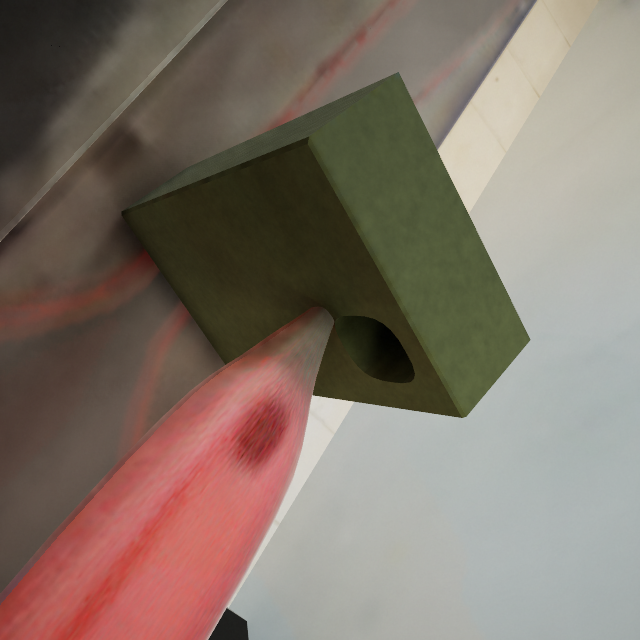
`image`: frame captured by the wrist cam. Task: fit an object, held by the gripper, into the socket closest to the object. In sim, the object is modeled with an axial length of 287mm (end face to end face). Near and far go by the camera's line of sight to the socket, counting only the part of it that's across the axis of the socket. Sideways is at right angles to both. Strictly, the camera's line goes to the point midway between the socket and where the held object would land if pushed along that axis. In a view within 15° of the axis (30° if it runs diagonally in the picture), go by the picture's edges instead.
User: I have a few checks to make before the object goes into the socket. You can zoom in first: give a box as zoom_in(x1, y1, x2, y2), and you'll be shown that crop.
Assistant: zoom_in(150, 190, 500, 540)
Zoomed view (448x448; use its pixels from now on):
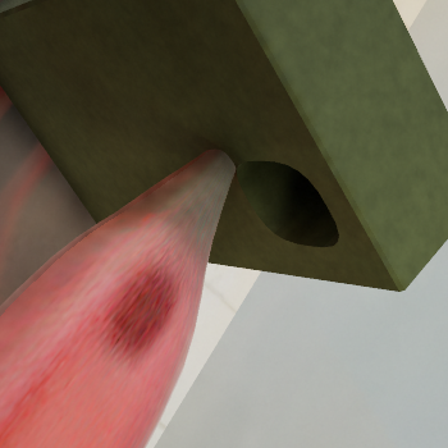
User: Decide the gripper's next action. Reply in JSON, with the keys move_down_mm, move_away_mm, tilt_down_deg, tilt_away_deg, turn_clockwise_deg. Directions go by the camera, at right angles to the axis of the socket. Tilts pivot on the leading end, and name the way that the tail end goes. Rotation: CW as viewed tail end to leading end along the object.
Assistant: {"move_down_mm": 9.5, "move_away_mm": -3.7, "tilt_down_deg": -8, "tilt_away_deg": 6, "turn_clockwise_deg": 0}
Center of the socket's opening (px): (286, 204)
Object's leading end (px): (219, 161)
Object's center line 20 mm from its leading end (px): (128, 277)
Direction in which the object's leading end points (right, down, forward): [0.51, -0.66, 0.55]
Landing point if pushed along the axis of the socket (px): (222, 158)
